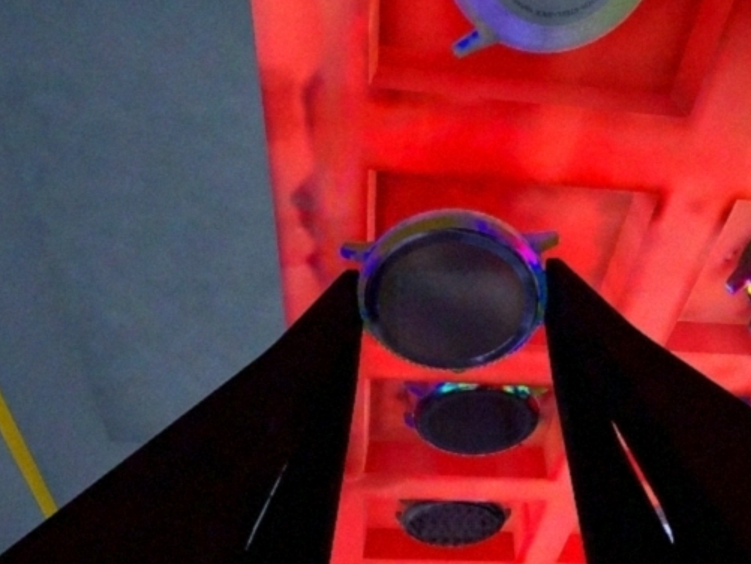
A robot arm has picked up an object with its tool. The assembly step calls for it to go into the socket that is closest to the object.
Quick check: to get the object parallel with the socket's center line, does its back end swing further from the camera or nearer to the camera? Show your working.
If it were straight, the object would be seen about 45° from end-on
It's seen about 37° from end-on
Its back end leans 45 - 37 = 8° nearer to the camera, so its leading end points further from the camera
So: Further
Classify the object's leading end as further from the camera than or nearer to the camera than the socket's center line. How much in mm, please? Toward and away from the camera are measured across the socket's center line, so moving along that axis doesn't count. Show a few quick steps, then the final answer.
Leading end at (453, 273), socket at (499, 270)
Gap along the axis ≈ 5.6 mm
Pushed straight in, it lands at (453, 257)
Its miss has a component of 14.8 px nearer to the camera
Scale that way ≈ 2.89 px/mm
Offset = 14.8 / 2.89 = 5.1 mm
So: Nearer, 5.1 mm
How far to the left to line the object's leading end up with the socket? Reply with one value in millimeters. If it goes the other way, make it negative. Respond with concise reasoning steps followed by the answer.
Leading end at (453, 273), socket at (499, 270)
Gap along the axis ≈ 5.6 mm
Pushed straight in, it lands at (453, 257)
Its miss has a component of 45.0 px to the left
Scale that way ≈ 3.92 px/mm
Offset = 45.0 / 3.92 = 11.5 mm
So: -11.5
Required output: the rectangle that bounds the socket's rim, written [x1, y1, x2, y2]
[365, 168, 660, 348]
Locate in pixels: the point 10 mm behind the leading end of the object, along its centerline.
(452, 301)
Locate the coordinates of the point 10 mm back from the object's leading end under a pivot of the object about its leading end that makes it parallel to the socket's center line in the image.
(452, 306)
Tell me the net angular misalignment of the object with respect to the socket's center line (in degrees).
8 degrees
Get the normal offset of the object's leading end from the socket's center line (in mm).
12.6 mm
